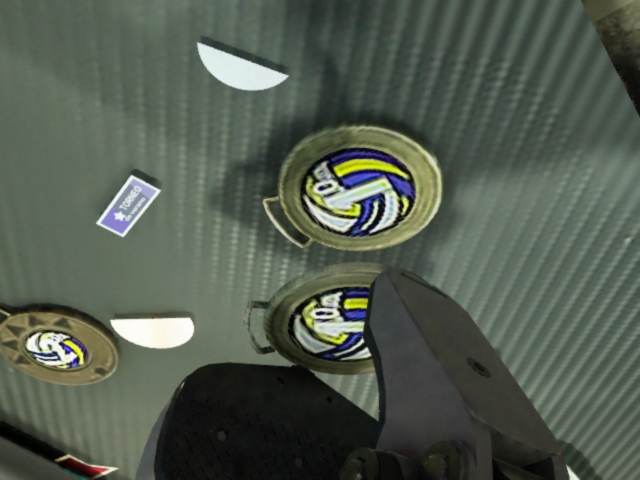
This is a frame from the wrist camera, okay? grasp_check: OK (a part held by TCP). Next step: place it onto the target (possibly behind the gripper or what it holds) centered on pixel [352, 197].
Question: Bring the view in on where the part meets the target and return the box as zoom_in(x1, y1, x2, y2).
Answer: zoom_in(150, 60, 520, 430)
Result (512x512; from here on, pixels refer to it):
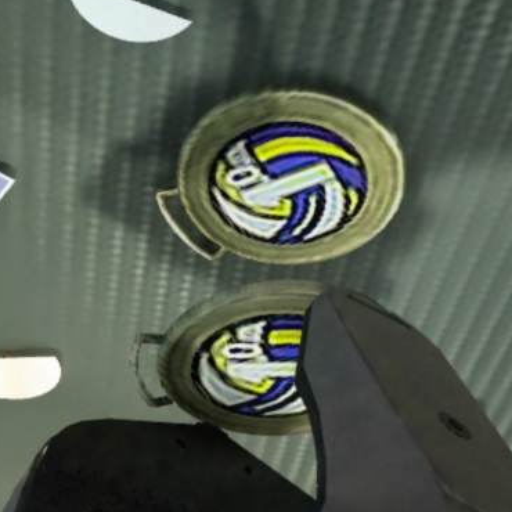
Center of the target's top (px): (279, 190)
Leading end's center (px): (267, 360)
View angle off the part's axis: 54°
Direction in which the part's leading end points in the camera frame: [-0.03, -0.73, 0.68]
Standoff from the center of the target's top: 30 mm
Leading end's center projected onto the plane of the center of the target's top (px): (269, 232)
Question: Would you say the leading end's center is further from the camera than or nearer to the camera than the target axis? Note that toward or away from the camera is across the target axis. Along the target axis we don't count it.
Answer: Further
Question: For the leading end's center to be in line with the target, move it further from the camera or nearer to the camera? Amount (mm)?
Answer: 10 mm nearer
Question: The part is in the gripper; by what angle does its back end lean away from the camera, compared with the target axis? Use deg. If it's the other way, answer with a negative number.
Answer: +3
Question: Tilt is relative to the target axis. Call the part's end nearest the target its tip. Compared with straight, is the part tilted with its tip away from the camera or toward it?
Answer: It's tilted with its tip toward the camera.
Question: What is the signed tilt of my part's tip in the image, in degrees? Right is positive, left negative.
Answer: -3°
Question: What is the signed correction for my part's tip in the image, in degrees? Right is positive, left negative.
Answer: 3°
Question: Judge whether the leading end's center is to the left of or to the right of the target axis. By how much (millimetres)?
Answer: 2 mm left
